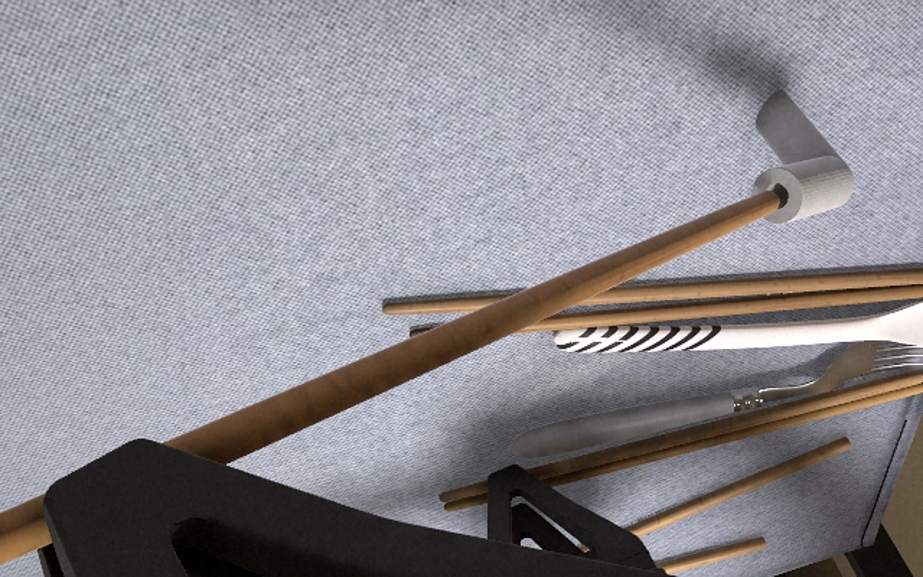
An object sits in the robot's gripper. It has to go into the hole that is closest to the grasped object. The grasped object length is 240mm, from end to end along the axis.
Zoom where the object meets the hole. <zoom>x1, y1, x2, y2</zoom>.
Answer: <zoom>670, 100, 820, 250</zoom>
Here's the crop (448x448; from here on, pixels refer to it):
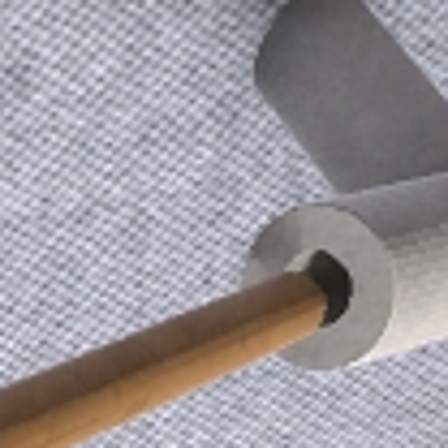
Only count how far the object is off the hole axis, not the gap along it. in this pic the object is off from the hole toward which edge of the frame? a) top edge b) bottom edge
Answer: b
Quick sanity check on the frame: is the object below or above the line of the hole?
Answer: Below
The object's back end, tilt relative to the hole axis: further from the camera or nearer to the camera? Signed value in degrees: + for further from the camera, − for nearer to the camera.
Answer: -7
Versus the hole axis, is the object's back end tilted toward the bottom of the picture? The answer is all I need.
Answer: Yes
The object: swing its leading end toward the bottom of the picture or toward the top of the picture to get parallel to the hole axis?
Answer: Down
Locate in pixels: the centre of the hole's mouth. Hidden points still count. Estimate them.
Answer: [316, 288]
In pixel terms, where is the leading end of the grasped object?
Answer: [294, 304]
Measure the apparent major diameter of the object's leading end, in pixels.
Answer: 68 px
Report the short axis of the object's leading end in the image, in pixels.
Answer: 64 px
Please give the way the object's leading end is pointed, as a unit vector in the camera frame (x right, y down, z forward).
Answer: [0.64, -0.24, 0.73]
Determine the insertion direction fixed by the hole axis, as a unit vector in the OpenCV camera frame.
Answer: [0.73, -0.20, 0.65]
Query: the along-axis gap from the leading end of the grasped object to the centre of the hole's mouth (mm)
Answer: 3.6 mm
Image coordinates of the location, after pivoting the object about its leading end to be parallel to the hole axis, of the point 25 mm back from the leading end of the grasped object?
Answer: [147, 343]
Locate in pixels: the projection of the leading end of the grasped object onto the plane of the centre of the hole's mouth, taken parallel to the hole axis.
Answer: [314, 299]
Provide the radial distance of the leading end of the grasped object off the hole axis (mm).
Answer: 1.1 mm
